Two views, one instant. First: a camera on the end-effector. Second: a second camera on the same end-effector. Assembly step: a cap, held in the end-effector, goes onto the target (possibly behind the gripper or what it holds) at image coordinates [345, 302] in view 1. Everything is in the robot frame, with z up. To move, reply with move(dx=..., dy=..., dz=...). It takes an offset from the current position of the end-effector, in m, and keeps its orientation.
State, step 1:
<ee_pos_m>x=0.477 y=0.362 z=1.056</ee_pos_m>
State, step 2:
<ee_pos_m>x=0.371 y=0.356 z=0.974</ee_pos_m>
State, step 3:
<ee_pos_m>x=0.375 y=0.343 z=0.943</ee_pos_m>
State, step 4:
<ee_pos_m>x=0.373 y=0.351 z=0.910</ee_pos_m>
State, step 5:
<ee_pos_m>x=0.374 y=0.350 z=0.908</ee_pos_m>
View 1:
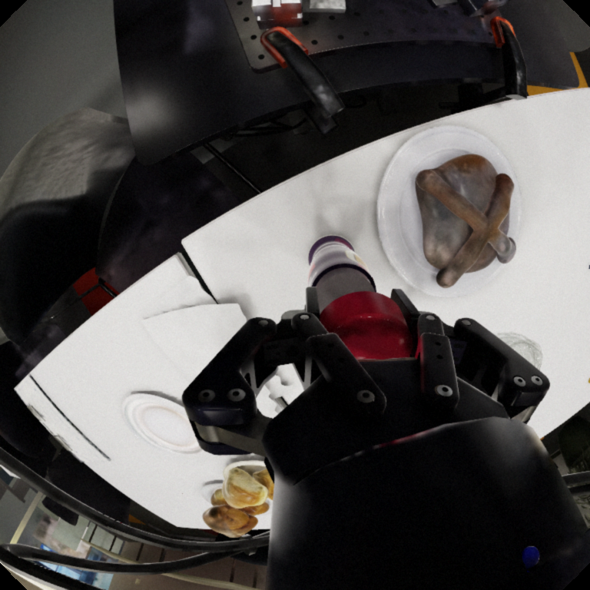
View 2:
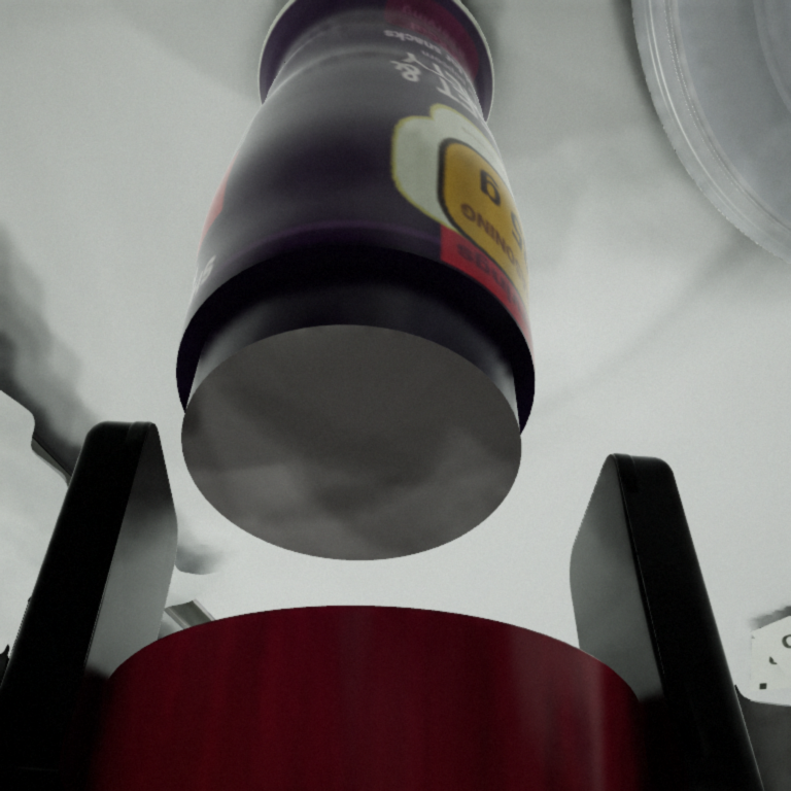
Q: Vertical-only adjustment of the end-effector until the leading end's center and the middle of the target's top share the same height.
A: move(dx=0.000, dy=0.000, dz=-0.035)
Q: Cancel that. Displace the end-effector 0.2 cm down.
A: move(dx=0.000, dy=0.000, dz=-0.002)
